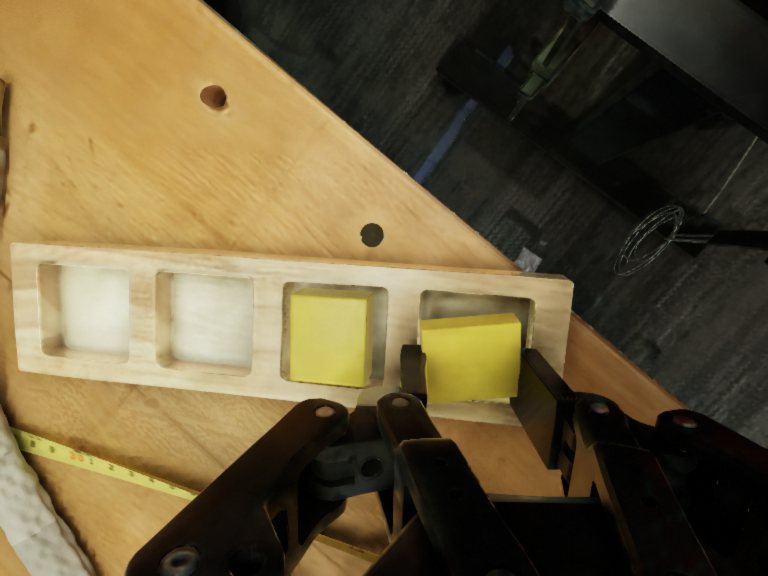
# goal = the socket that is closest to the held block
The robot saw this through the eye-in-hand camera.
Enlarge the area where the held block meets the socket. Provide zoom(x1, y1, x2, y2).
zoom(330, 220, 590, 480)
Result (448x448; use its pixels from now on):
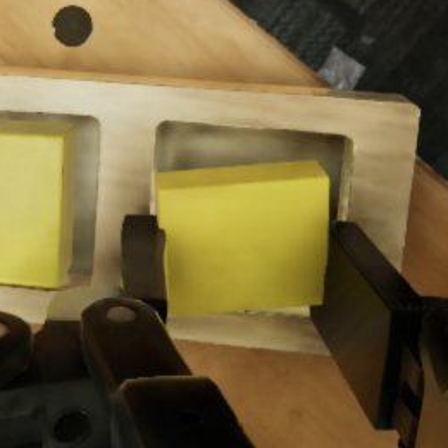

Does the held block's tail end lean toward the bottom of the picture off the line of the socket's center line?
Yes

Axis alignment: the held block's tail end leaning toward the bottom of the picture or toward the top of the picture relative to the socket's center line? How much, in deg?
Down, 8°

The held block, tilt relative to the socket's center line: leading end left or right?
Left

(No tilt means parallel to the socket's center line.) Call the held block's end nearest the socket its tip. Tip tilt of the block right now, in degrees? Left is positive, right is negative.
+8°

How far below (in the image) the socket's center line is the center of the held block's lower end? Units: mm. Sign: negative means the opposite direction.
1

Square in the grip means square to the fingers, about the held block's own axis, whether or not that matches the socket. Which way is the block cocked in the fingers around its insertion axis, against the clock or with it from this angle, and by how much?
Against the clock, 7°

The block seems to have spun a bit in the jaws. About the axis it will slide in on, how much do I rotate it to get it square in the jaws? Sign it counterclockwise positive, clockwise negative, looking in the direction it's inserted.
-7°

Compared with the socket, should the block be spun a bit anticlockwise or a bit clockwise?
clockwise

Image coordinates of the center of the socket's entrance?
(246, 220)

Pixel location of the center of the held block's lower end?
(235, 227)

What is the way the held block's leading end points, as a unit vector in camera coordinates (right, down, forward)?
[0.00, -0.27, 0.96]

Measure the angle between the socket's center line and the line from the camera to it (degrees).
15°

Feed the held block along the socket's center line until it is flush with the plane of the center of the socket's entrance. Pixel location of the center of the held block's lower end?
(235, 222)

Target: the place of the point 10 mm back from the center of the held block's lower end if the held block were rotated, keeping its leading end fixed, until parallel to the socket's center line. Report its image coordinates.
(236, 241)
